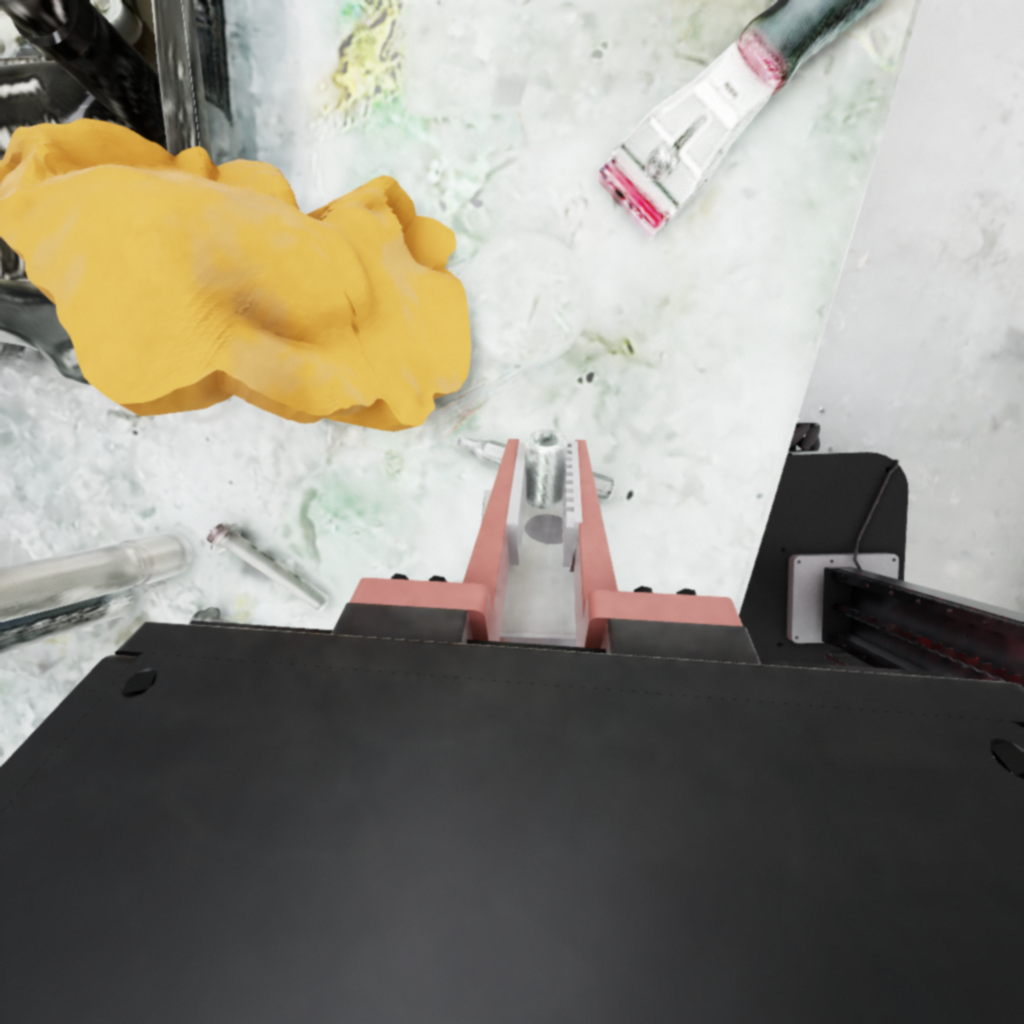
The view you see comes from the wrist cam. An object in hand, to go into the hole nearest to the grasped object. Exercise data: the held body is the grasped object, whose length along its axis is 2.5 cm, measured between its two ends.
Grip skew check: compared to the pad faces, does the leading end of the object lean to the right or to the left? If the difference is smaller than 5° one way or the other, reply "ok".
ok
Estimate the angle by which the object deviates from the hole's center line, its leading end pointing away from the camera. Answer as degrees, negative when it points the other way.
8
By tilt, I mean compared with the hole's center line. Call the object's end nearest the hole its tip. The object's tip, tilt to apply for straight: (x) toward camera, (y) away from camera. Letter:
x
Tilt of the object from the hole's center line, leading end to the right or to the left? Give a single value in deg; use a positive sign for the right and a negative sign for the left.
5
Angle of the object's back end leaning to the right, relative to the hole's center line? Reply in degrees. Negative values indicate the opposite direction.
-5
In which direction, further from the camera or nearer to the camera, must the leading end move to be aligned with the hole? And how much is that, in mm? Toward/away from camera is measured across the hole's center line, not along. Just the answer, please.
2 mm nearer
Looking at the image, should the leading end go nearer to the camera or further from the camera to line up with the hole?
Nearer
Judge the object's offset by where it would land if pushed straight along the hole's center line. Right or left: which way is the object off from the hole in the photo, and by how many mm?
Left, 3 mm
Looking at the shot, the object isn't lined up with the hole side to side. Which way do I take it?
Right
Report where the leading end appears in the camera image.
(544, 498)
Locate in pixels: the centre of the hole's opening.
(549, 529)
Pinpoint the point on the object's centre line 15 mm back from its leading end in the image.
(545, 465)
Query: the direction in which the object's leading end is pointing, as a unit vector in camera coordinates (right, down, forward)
[0.04, 0.71, 0.70]
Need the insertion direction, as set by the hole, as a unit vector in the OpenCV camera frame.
[-0.06, 0.79, 0.61]
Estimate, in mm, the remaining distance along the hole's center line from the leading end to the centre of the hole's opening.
12 mm
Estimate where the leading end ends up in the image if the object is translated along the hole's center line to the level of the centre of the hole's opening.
(541, 524)
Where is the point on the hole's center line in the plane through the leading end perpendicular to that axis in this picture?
(553, 503)
